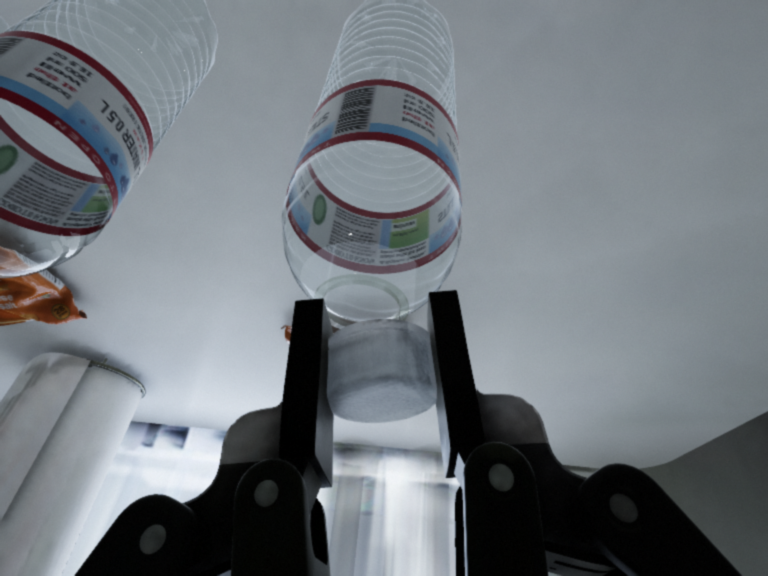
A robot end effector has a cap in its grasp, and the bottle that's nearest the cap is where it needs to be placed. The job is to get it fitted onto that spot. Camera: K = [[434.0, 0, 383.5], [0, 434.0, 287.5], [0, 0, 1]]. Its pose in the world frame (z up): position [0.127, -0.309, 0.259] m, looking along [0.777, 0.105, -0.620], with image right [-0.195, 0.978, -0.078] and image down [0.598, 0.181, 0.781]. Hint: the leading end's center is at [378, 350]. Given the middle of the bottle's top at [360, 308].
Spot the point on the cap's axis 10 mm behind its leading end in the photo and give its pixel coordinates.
[381, 385]
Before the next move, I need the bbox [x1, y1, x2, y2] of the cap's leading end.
[323, 318, 433, 375]
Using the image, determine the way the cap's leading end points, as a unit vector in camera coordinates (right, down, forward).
[-0.07, -0.78, 0.62]
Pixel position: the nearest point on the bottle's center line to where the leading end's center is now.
[352, 369]
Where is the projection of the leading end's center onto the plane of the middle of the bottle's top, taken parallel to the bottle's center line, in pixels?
[385, 287]
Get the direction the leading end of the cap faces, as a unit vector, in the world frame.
[0.03, -0.14, -0.99]
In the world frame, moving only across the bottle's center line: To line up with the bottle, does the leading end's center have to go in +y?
No
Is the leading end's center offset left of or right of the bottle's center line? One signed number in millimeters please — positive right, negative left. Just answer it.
6
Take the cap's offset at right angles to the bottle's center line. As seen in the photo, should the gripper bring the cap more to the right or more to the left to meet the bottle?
It should bring it more to the left.
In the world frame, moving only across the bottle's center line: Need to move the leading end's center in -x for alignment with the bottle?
No
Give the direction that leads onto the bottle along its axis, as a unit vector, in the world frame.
[0.00, 0.00, -1.00]
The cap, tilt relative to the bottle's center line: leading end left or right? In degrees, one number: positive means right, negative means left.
-8
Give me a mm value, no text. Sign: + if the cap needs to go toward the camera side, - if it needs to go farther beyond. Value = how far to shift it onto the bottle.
-12
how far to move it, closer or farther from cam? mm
farther, 12 mm
